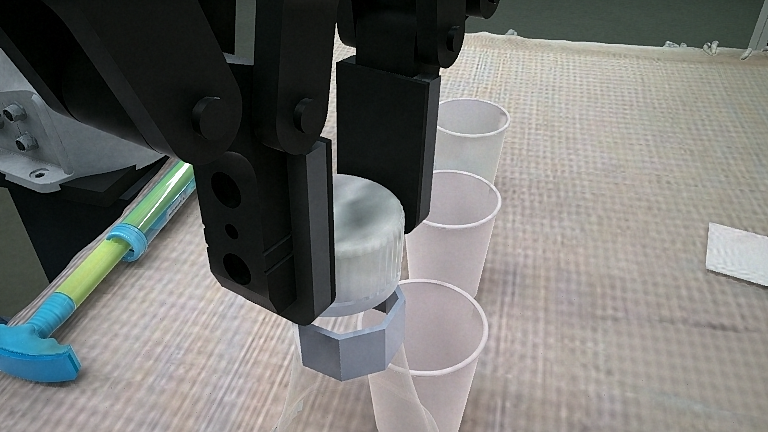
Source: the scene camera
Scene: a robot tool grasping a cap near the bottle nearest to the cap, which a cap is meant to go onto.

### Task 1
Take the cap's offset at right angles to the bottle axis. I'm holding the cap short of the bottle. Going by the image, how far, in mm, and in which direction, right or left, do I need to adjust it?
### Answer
3.0 mm, right
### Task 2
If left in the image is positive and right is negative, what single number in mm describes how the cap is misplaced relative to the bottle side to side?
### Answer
+3.0 mm
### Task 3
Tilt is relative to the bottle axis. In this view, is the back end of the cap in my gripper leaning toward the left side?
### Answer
No
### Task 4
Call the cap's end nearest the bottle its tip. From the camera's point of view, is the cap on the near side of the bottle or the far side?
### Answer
The far side.
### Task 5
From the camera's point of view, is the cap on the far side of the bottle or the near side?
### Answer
The far side
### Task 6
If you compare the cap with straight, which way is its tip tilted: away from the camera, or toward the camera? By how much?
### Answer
Toward the camera, 3 degrees
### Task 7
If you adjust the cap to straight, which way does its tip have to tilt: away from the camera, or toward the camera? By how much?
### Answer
Away from the camera, 3 degrees
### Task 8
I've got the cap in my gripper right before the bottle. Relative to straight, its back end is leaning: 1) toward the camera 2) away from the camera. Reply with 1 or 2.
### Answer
2
